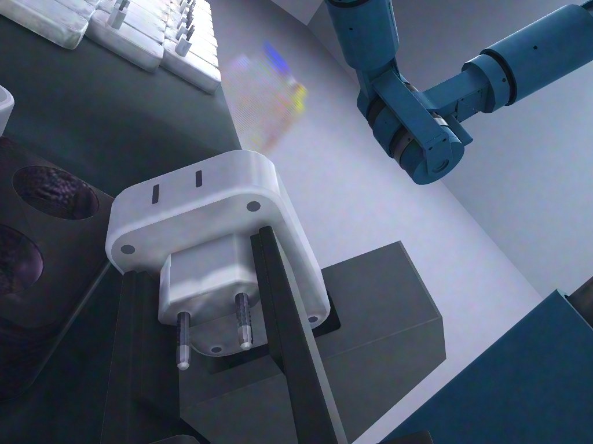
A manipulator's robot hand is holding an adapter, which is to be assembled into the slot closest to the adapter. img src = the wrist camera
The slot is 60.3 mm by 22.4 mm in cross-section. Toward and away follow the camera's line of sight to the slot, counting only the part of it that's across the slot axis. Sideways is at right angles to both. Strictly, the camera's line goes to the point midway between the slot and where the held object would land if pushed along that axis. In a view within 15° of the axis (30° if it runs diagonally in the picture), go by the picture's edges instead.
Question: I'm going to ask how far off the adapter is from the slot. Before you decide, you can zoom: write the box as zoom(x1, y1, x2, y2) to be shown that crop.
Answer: zoom(120, 110, 440, 430)
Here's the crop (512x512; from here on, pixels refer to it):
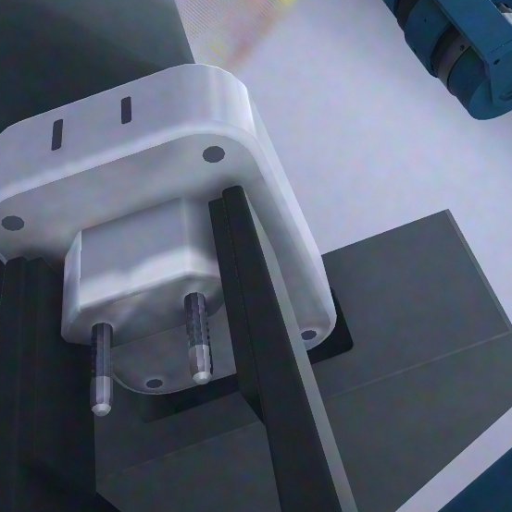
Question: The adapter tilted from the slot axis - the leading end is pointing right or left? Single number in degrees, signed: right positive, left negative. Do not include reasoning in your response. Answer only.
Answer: 1
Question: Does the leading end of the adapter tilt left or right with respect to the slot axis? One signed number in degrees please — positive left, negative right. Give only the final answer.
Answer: -1
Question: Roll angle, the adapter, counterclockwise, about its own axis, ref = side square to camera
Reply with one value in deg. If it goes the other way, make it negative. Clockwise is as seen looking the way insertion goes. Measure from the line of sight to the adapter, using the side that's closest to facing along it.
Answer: -21
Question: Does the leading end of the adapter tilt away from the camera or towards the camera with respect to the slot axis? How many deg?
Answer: 1° towards
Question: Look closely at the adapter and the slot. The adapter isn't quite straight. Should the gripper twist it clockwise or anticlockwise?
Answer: anticlockwise
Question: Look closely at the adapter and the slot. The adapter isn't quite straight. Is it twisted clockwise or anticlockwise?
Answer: clockwise
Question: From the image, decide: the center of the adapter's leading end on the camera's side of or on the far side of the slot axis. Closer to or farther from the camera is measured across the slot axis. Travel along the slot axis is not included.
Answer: Far side
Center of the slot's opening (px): [240, 352]
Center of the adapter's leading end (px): [236, 341]
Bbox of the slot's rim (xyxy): [134, 283, 355, 426]
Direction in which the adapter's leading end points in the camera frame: [0.29, 0.65, 0.70]
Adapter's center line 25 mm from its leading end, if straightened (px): [205, 291]
